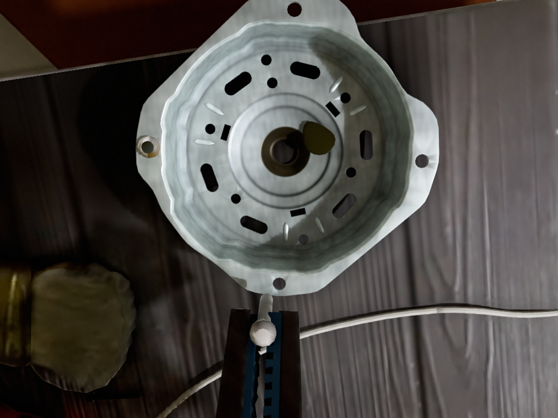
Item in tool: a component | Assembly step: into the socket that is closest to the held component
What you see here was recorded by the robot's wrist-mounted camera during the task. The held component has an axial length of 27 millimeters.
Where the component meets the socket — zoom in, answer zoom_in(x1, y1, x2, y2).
zoom_in(210, 270, 310, 370)
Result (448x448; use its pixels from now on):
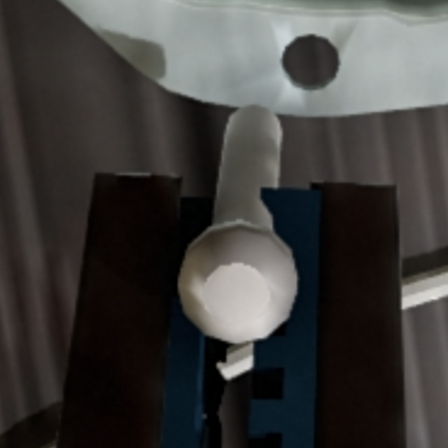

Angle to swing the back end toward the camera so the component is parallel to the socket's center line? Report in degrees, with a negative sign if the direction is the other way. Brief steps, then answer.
Leading end at (253, 127)
20 mm back along its center line: (242, 242)
If it were straight, that would be at (245, 244)
The difference has a component of 1.4 px toward the camera
At about 14.5 px/mm, that's 1.4 / 14.5 = 0.1 mm
Its back end leans asin(0.1 / 20) = 0° that way
=> 0

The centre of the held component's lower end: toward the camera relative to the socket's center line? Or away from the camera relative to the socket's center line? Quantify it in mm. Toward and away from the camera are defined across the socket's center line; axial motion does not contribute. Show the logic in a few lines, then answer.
Leading end at (253, 127), socket at (310, 62)
Gap along the axis ≈ 8.2 mm
Pushed straight in, it lands at (256, 89)
Its miss has a component of 28.4 px away from the camera
Scale that way ≈ 11.98 px/mm
Offset = 28.4 / 11.98 = 2.4 mm
=> Away, 2.4 mm
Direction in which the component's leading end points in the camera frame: [0.01, -0.16, 0.99]
